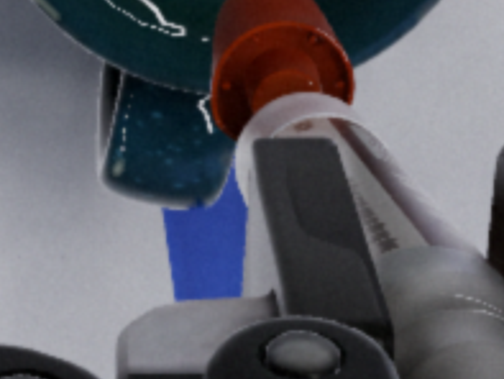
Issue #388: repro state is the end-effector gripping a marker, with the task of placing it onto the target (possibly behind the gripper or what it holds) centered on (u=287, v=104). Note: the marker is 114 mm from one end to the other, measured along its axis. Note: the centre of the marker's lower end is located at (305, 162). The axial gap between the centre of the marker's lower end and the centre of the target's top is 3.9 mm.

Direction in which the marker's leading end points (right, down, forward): [-0.02, -0.10, 0.99]
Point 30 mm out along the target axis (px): (313, 206)
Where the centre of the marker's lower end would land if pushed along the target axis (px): (302, 149)
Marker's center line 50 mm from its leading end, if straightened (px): (357, 362)
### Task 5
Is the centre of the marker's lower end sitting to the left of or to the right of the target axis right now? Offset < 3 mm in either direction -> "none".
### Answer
none
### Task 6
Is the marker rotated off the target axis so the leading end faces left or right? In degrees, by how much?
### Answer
Left, 4 degrees
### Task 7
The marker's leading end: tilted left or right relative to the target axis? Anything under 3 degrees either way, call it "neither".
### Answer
Left
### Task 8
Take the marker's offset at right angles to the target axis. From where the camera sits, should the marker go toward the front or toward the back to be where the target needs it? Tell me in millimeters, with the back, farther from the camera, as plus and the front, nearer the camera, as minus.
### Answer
-6.4 mm
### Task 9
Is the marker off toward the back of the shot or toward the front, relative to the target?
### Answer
Toward the back
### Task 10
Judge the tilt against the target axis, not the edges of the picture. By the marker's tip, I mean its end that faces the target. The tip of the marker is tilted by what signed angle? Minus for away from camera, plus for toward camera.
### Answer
-12°
